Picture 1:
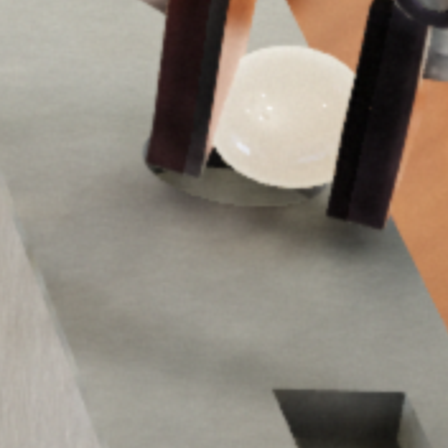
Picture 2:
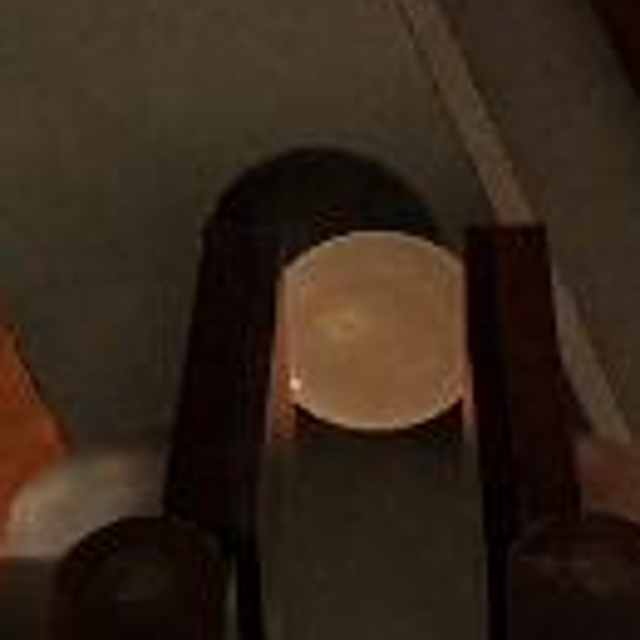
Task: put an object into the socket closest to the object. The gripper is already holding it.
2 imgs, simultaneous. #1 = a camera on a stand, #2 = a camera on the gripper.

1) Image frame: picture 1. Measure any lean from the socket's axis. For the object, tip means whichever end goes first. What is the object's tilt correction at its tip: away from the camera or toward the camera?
The tip needs 21° toward the camera.
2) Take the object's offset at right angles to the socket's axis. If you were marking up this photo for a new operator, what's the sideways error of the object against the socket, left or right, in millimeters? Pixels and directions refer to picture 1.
Right, 5.4 mm
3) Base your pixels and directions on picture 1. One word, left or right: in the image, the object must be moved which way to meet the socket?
left
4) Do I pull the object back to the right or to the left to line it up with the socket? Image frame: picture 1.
left
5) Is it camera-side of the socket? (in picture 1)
Yes.
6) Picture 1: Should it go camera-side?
No.
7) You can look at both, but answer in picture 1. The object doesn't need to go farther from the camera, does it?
Yes, it does.
